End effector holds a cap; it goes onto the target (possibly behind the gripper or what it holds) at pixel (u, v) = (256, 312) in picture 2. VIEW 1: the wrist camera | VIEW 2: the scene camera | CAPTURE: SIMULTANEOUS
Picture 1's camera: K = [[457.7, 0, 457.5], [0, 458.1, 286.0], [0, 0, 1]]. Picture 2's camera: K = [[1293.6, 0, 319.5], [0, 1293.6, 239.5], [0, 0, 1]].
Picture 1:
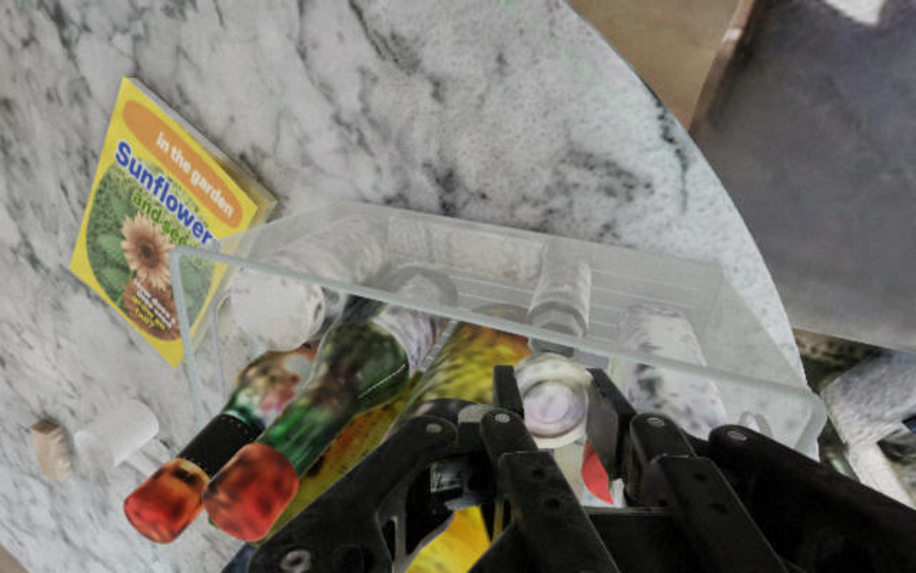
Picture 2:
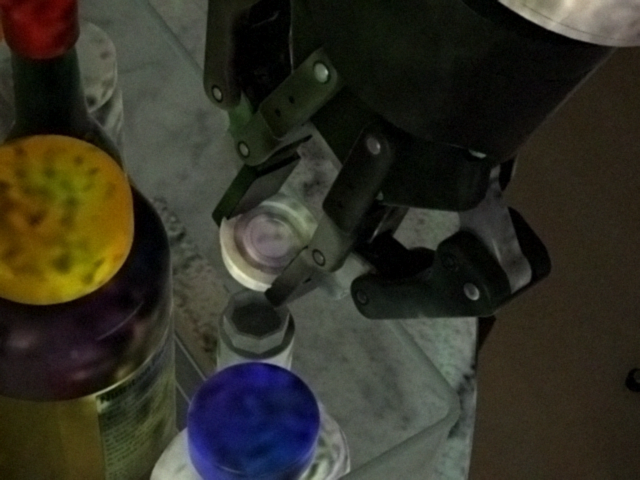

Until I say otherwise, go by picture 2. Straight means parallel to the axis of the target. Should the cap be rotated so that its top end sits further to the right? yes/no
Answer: no

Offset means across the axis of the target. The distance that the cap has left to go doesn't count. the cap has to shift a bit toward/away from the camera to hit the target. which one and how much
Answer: toward, 1.0 mm

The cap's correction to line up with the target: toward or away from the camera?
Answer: Toward

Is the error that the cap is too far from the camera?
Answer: Yes

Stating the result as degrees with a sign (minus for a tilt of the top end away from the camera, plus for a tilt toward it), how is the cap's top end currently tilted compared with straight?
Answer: +10°

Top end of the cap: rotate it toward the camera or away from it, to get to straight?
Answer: Away

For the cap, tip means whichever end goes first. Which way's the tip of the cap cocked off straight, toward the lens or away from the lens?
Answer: Away
